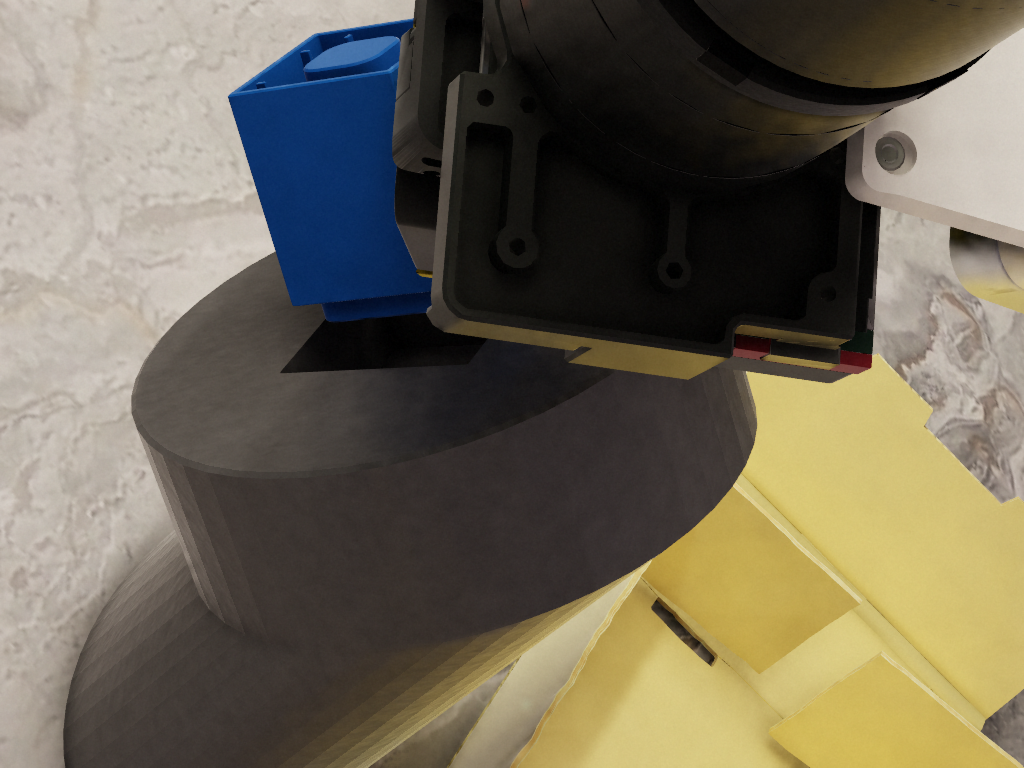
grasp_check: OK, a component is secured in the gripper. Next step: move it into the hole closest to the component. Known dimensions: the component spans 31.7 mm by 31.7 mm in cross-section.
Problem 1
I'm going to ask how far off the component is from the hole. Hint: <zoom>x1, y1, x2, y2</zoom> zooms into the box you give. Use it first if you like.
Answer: <zoom>160, 0, 660, 500</zoom>
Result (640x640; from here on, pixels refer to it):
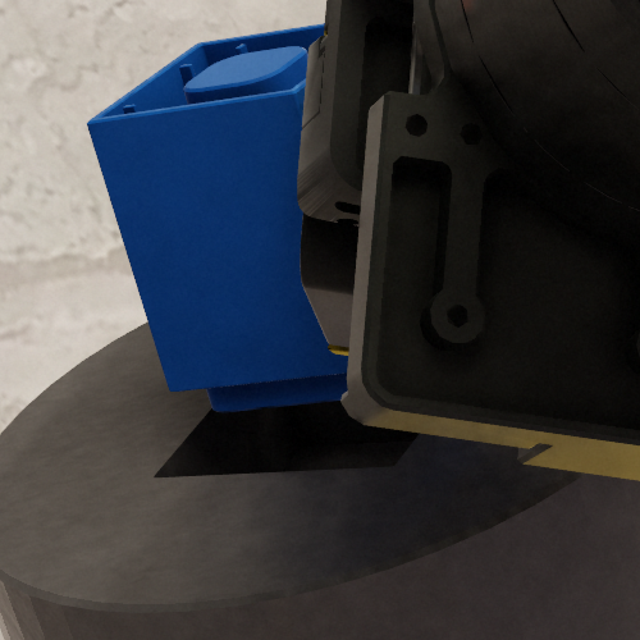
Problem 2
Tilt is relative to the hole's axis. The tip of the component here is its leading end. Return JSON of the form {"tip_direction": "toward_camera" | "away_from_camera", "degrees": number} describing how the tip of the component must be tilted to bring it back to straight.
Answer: {"tip_direction": "away_from_camera", "degrees": 7}
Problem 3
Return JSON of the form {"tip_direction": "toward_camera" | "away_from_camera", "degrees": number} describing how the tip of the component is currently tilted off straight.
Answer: {"tip_direction": "toward_camera", "degrees": 7}
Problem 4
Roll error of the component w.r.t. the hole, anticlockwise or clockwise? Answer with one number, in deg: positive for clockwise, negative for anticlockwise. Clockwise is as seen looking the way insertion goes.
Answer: -1
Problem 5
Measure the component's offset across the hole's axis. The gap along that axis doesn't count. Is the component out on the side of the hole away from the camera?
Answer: Yes
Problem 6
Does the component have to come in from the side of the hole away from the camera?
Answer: Yes
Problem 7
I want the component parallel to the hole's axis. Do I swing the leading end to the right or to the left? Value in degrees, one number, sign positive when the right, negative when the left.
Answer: 2
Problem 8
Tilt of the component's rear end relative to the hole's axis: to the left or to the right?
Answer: right
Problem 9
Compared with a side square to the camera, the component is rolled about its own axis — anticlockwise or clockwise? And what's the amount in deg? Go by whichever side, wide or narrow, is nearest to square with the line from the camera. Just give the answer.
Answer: clockwise, 31 degrees
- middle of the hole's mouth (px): (328, 402)
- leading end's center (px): (333, 368)
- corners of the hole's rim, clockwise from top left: (267, 342), (500, 328), (393, 466), (152, 478)
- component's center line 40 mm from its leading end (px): (250, 87)
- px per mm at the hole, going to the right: 7.5
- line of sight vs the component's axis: 73 degrees
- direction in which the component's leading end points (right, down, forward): [0.26, 0.91, 0.32]
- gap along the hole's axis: 3.7 mm
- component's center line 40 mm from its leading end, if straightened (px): (245, 100)
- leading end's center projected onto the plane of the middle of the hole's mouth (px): (341, 391)
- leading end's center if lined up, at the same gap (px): (320, 378)
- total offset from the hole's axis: 2.8 mm
